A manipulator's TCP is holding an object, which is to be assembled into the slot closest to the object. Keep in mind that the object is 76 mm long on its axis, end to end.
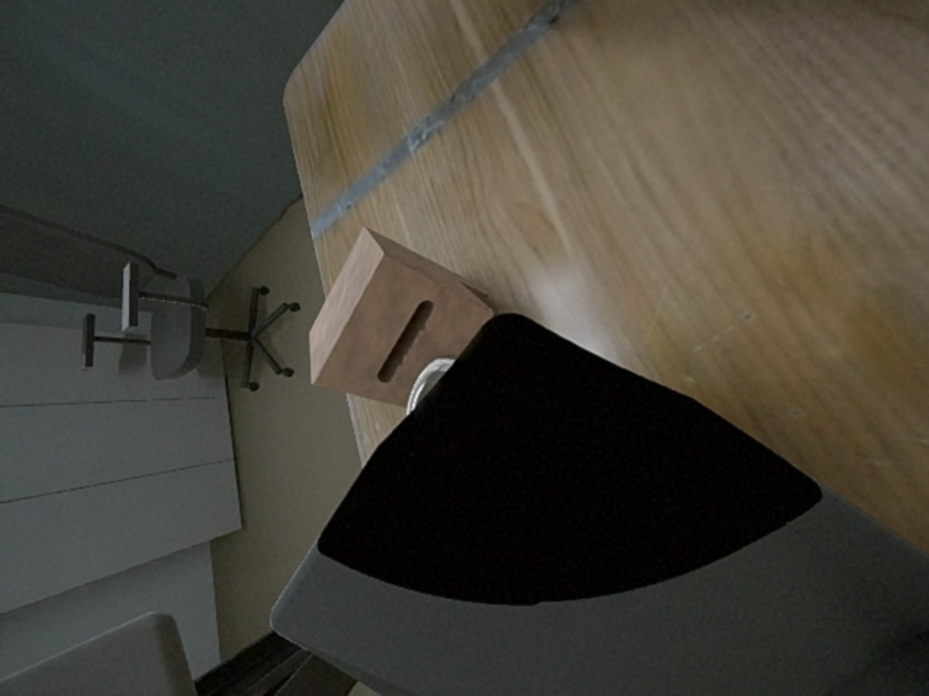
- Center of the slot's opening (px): (406, 343)
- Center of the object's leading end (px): (423, 374)
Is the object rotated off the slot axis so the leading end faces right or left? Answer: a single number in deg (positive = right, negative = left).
-3
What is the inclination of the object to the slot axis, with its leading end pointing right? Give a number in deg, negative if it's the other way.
-3
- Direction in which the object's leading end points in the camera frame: [-0.47, -0.56, 0.68]
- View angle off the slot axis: 33°
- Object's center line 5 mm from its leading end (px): (428, 382)
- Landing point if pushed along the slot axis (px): (410, 350)
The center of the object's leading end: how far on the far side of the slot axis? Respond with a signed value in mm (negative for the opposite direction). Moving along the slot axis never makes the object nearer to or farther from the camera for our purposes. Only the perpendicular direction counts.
+4.4
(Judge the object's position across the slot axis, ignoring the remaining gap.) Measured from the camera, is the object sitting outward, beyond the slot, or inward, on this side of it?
Outward
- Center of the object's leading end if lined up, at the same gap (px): (418, 367)
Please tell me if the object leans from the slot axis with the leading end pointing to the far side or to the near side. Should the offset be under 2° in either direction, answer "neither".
Near side
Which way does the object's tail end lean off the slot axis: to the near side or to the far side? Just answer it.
Far side
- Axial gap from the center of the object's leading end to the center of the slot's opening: 19.3 mm
